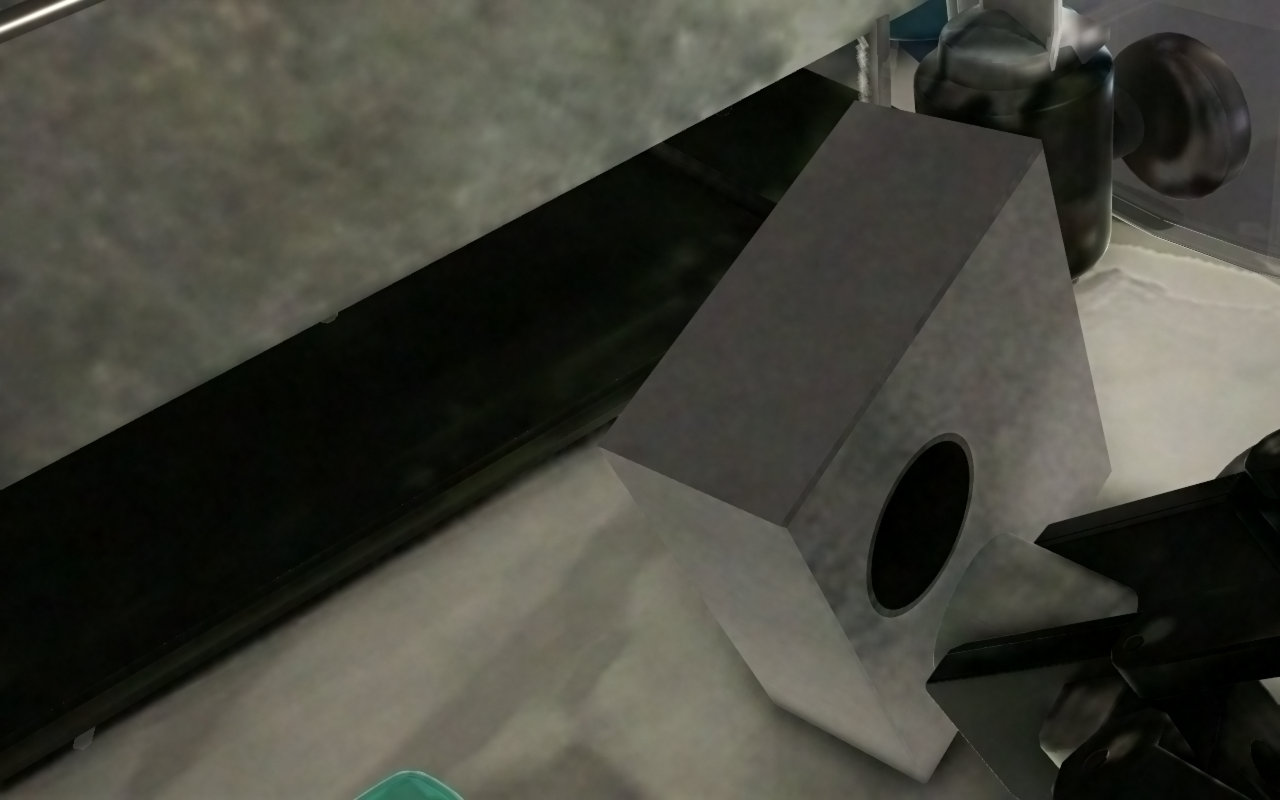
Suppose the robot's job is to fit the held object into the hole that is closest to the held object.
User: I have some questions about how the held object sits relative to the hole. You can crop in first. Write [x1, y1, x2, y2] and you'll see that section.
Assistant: [770, 340, 1200, 770]
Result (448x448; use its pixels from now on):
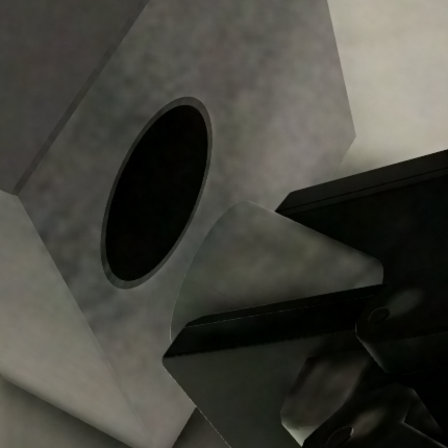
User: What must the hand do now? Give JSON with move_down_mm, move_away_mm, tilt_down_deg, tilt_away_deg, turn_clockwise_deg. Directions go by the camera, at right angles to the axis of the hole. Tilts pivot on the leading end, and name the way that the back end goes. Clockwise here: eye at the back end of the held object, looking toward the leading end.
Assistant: {"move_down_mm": -7.2, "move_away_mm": -15.0, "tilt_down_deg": -2, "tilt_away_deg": -4, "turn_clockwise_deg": 0}
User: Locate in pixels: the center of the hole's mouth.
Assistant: (158, 193)
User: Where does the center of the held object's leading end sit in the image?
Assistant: (213, 276)
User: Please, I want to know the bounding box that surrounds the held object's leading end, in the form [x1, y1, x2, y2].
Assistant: [169, 200, 255, 353]
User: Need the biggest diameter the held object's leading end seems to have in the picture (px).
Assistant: 168 px
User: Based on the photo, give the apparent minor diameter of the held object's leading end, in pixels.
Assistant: 53 px
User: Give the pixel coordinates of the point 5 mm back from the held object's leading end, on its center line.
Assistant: (247, 293)
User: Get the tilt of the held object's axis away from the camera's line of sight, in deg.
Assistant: 72 degrees
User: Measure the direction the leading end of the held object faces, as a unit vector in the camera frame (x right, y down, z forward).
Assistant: [-0.76, -0.35, 0.54]
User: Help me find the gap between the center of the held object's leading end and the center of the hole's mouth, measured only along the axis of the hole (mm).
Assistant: 5 mm
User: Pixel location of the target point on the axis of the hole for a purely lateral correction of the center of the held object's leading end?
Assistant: (194, 208)
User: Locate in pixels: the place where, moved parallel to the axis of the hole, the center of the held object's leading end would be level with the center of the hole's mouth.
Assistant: (180, 262)
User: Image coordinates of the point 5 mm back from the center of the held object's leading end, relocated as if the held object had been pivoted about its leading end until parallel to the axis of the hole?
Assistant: (247, 291)
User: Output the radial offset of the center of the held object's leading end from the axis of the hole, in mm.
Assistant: 17 mm
